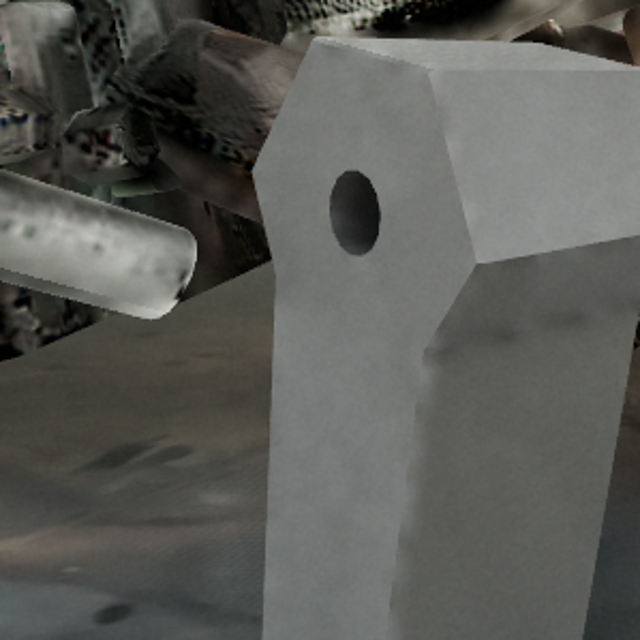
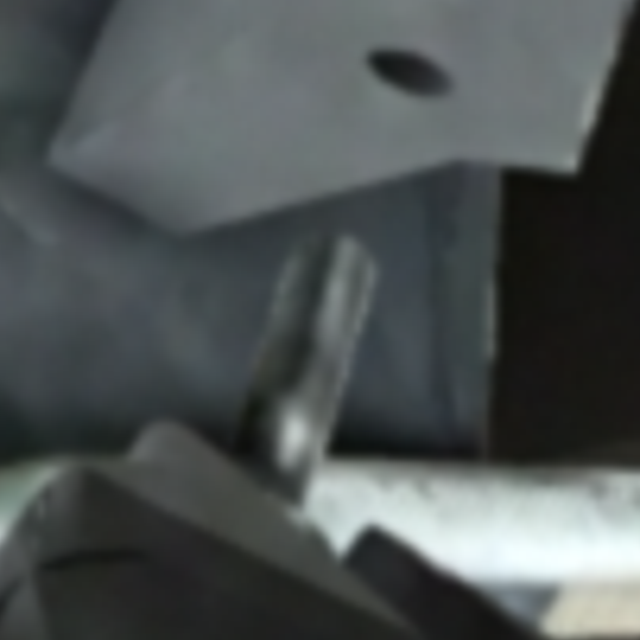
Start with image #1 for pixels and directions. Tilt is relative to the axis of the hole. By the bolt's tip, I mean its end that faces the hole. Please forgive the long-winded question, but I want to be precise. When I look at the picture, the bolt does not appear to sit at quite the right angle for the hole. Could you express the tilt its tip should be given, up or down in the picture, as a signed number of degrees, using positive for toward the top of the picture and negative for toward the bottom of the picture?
+25°
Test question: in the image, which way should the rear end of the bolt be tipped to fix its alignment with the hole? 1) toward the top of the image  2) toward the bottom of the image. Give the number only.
2
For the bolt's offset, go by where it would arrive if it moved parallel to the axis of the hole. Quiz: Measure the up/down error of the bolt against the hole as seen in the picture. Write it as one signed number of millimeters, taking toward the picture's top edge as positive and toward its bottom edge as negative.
-4 mm
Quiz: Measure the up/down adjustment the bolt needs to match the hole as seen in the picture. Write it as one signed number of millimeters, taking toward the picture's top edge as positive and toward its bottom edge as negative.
+4 mm
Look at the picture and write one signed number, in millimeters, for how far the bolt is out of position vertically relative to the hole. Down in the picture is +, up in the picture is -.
+4 mm
